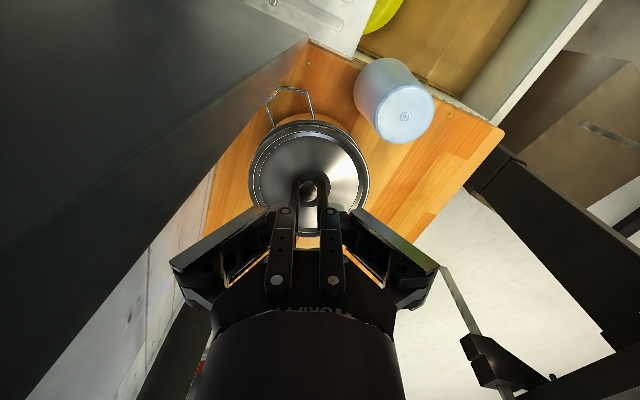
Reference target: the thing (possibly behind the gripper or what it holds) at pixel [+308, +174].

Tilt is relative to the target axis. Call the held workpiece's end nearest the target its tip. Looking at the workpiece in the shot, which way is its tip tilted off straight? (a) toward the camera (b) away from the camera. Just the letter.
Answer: b
